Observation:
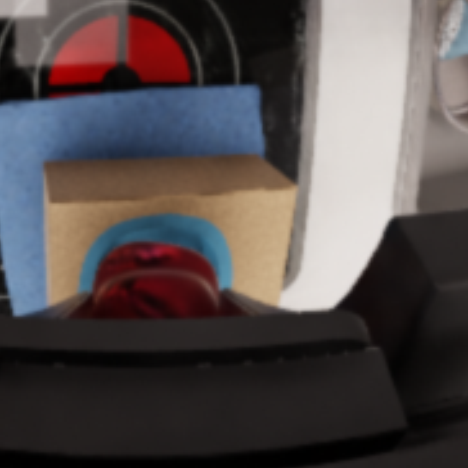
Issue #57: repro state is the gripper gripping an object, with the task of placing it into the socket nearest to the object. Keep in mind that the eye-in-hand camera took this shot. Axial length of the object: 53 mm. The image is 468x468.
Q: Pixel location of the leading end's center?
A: (154, 286)
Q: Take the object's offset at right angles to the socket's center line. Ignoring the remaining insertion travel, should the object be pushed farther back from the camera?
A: Yes.
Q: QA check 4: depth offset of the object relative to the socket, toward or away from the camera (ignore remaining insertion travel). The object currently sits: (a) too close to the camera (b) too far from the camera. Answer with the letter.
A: a
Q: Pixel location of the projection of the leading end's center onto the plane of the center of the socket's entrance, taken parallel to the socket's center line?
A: (149, 277)
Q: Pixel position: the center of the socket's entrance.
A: (157, 283)
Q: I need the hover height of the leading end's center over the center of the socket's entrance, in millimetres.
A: 5.6 mm
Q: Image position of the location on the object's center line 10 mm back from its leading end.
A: (154, 306)
